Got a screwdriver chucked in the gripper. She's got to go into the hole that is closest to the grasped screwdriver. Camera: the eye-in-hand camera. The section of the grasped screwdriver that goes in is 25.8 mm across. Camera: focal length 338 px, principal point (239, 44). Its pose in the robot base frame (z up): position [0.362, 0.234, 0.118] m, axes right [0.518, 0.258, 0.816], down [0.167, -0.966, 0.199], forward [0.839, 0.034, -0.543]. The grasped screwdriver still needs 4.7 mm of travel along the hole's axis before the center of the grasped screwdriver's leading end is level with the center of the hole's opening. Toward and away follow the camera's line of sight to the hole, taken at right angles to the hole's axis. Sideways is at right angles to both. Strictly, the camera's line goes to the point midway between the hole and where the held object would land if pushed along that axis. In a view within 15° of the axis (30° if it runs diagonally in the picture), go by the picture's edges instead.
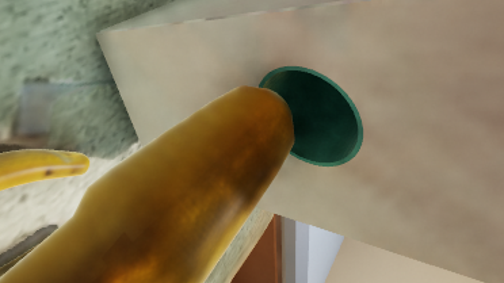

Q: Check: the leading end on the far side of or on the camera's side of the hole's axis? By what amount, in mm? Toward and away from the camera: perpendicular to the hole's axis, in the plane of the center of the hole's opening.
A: camera's side, 1 mm
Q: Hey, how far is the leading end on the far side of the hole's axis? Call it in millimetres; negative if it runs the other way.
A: -1
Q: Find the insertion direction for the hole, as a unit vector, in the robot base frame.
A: [0.84, 0.54, 0.00]
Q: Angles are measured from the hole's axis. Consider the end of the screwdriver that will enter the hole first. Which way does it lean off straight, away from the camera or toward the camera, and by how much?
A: Toward the camera, 13°
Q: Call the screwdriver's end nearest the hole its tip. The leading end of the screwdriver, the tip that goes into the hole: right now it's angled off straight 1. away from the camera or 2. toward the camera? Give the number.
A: 2
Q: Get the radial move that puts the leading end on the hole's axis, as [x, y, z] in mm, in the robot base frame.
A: [2.4, -3.8, 5.9]
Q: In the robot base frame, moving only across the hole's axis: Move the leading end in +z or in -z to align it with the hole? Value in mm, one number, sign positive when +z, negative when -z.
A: 6
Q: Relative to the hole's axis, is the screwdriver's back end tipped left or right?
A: left
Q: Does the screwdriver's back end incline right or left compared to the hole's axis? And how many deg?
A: left, 2°
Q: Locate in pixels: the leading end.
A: (274, 105)
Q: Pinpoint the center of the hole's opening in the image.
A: (304, 118)
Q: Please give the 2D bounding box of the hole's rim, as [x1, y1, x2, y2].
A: [260, 70, 358, 162]
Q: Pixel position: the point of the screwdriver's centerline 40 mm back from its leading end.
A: (137, 240)
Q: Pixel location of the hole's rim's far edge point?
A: (280, 143)
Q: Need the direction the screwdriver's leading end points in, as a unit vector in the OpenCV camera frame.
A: [0.67, -0.50, 0.55]
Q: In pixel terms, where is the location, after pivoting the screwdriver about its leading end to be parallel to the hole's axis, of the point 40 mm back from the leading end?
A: (147, 235)
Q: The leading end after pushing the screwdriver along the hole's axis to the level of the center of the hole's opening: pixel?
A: (283, 96)
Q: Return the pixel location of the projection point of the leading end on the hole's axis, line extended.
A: (296, 128)
